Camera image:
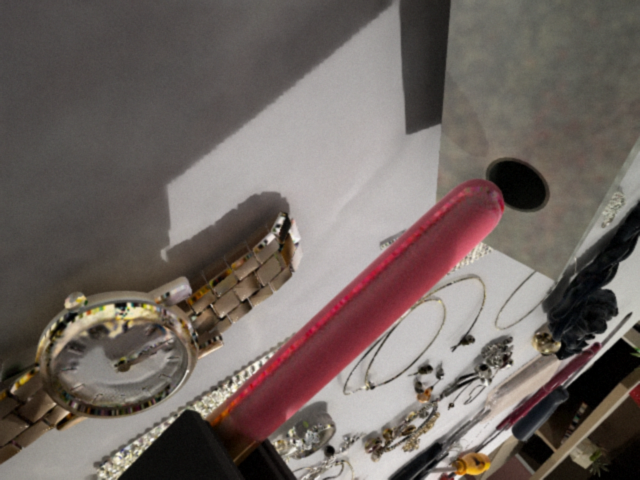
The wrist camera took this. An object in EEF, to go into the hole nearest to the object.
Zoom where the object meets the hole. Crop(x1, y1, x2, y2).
crop(310, 100, 600, 390)
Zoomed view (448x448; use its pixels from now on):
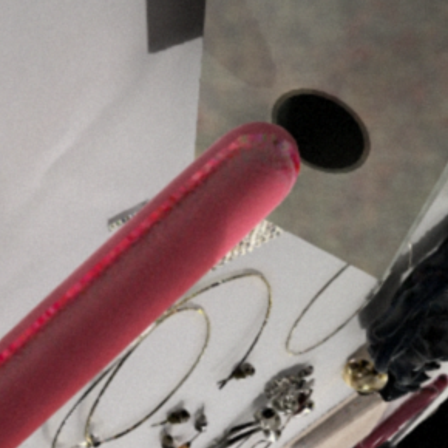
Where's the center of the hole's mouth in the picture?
(318, 132)
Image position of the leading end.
(287, 135)
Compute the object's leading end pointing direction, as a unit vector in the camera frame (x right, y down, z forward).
[0.74, -0.67, 0.02]
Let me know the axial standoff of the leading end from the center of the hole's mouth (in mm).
4 mm
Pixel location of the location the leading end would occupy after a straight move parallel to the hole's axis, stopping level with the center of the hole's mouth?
(301, 117)
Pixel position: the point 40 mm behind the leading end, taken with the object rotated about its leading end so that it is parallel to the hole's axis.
(112, 365)
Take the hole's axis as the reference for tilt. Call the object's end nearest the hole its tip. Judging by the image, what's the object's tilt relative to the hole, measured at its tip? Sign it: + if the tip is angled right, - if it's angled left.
10°
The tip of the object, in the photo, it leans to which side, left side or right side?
right
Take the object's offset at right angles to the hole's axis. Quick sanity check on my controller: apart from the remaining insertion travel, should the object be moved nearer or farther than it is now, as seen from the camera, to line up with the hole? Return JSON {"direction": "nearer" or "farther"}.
{"direction": "farther"}
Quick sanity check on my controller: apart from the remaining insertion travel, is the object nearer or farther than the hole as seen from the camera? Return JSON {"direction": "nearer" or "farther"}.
{"direction": "nearer"}
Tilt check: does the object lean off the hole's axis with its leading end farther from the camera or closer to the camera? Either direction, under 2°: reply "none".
closer
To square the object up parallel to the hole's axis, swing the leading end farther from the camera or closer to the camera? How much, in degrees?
farther, 15°
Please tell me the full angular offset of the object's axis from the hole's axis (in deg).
18°
